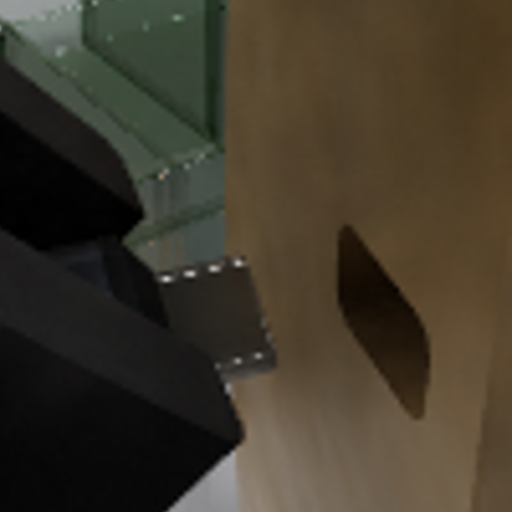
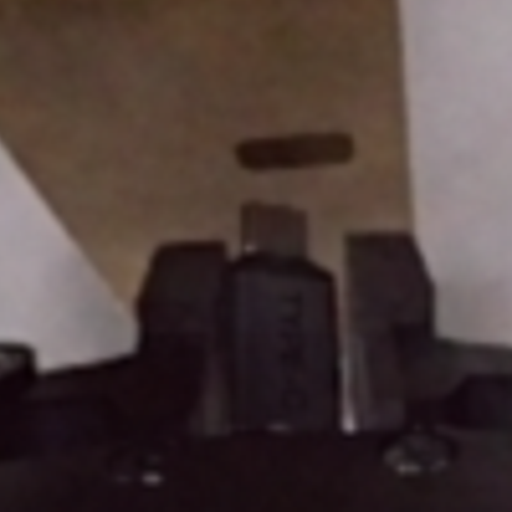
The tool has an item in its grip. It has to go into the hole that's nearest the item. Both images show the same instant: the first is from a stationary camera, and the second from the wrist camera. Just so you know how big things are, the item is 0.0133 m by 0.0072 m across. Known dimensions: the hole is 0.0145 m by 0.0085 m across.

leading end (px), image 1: x=258, y=312
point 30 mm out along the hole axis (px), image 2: x=305, y=402
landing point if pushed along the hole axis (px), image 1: x=363, y=287
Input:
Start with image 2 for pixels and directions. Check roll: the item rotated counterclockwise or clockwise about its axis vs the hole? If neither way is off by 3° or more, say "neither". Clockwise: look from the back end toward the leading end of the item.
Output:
clockwise
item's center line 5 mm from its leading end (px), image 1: x=187, y=329
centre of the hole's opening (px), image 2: x=295, y=152
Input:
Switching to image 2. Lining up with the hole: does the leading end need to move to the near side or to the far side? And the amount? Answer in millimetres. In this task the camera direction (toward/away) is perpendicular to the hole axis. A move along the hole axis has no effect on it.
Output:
far side, 0.6 mm
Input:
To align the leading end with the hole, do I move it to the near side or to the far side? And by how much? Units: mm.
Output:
far side, 0.6 mm
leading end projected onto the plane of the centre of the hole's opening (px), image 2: x=272, y=150
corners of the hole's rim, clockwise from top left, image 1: x=339, y=210, x=432, y=333, x=422, y=435, x=335, y=307
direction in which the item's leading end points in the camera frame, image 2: [-0.04, -0.83, 0.56]
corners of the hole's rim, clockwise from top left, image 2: x=230, y=140, x=351, y=129, x=357, y=163, x=241, y=173
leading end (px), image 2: x=274, y=208
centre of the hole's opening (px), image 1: x=379, y=319
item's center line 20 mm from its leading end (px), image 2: x=279, y=379
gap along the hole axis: 7.7 mm
